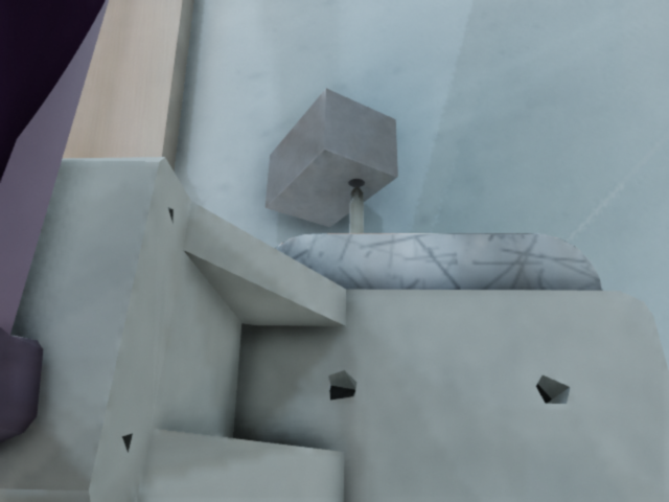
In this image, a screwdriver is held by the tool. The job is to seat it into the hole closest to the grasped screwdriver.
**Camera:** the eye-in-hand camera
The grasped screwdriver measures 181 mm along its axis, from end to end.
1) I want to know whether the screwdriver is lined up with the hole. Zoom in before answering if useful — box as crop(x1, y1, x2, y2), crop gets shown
crop(310, 150, 420, 260)
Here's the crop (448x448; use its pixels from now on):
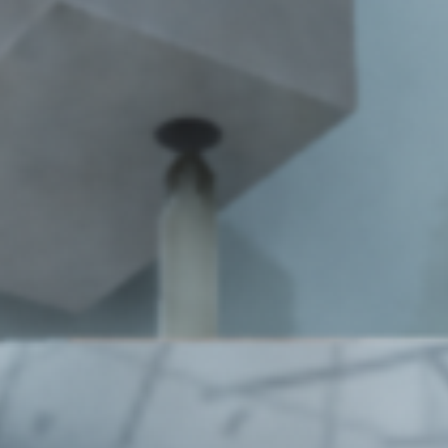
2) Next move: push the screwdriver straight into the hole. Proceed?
Yes. It's lined up and straight, so guide it straight in.
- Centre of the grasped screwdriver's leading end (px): (189, 152)
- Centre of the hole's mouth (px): (188, 135)
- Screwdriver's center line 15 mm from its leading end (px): (188, 290)
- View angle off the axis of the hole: 57.6 deg
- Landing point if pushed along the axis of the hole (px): (189, 133)
